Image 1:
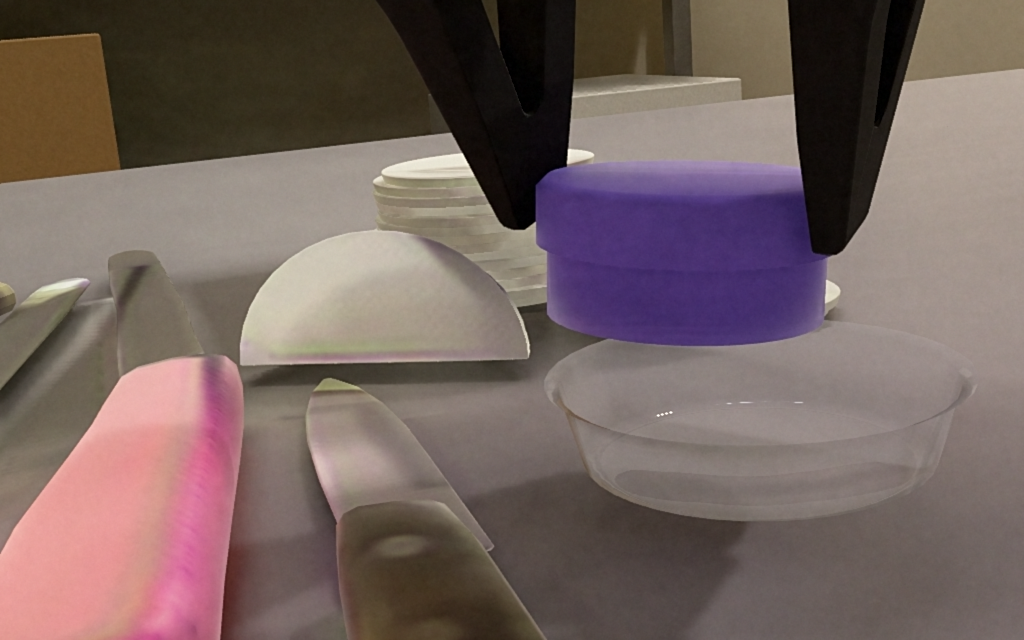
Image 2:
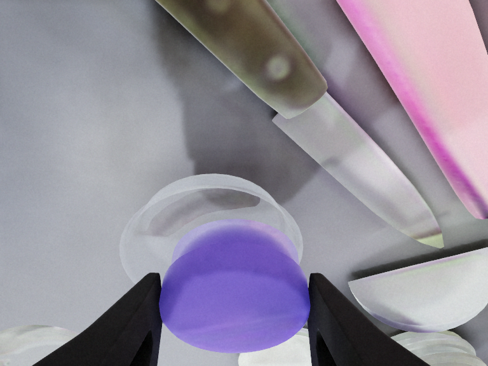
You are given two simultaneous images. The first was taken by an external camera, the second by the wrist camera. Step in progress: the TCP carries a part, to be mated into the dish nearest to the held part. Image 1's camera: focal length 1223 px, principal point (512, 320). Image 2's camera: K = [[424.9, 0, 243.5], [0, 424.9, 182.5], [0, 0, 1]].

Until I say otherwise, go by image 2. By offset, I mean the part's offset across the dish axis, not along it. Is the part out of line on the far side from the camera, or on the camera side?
On the camera side, 8.3 mm.

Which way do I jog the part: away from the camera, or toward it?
away

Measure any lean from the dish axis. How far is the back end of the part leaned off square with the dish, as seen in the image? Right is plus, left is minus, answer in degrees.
-3°

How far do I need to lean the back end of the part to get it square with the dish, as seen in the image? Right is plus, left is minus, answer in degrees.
3°

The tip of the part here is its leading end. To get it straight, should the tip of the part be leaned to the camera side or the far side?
Lean it 2° to the far side.

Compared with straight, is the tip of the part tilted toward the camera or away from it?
The tip is tilted 2° toward the camera.

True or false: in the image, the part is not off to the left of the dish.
True

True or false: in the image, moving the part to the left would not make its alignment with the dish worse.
True

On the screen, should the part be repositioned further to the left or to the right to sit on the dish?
It should be repositioned further to the left.
